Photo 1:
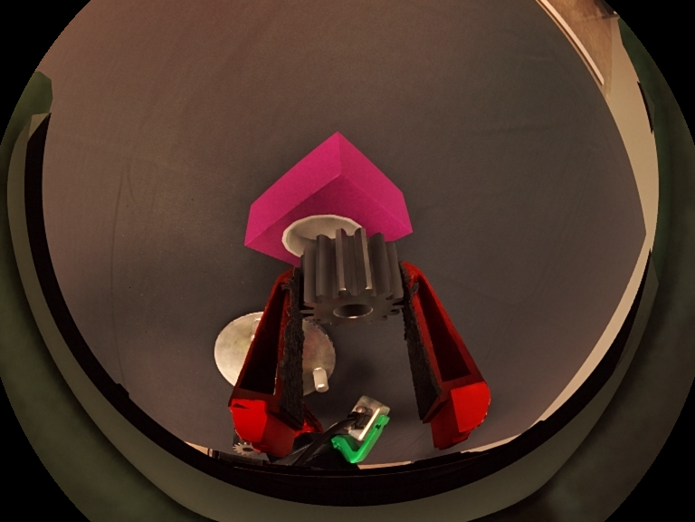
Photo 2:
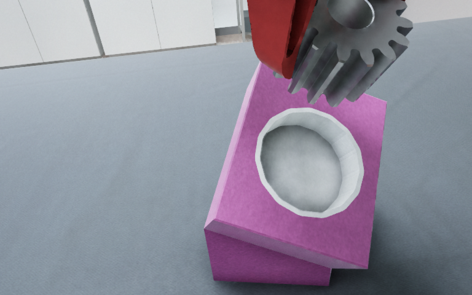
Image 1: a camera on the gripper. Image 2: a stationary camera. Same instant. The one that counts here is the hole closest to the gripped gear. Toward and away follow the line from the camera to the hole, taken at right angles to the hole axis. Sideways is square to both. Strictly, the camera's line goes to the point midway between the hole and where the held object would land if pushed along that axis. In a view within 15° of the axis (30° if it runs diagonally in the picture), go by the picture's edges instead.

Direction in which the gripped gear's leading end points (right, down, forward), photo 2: [-0.15, 0.37, 0.92]
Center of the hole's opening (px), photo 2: [310, 159]
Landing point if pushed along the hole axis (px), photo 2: [293, 94]
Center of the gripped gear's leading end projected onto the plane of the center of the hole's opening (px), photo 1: [344, 207]
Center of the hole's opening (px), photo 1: [323, 240]

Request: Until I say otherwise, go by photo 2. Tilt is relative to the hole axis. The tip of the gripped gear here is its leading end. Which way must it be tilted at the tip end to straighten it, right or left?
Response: left

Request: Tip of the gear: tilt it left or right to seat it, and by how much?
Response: Left by 4°
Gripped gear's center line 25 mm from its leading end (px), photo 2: [350, 10]
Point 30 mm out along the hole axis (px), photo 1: [325, 287]

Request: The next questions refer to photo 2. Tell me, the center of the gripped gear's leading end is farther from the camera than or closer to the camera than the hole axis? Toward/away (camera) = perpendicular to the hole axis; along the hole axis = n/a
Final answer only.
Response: Farther

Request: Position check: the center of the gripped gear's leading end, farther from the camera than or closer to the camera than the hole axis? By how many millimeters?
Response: Farther, 18.5 mm
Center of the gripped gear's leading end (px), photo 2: [320, 59]
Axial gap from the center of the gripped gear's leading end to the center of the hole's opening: 28.4 mm
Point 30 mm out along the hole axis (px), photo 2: [345, 134]
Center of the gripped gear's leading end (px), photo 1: [348, 257]
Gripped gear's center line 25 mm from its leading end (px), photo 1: [352, 310]

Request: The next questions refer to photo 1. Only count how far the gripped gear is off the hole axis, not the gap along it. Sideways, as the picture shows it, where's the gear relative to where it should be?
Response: Too far right

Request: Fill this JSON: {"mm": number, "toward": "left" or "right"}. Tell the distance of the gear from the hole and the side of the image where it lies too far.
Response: {"mm": 12.1, "toward": "right"}
